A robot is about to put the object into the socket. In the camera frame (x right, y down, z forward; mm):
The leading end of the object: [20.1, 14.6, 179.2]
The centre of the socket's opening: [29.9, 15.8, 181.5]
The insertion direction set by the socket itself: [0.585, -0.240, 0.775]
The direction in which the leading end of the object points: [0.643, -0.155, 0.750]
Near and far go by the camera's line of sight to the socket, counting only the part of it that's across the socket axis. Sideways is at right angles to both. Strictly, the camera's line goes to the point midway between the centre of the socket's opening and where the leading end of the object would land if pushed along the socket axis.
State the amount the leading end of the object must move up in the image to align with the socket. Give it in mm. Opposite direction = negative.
-6
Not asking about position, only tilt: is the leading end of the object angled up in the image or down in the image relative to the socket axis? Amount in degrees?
down, 6°
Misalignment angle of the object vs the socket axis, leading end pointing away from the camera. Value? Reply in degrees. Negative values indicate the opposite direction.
-1
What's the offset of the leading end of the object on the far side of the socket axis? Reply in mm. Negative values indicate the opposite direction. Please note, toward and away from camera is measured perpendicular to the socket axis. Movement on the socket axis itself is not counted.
4
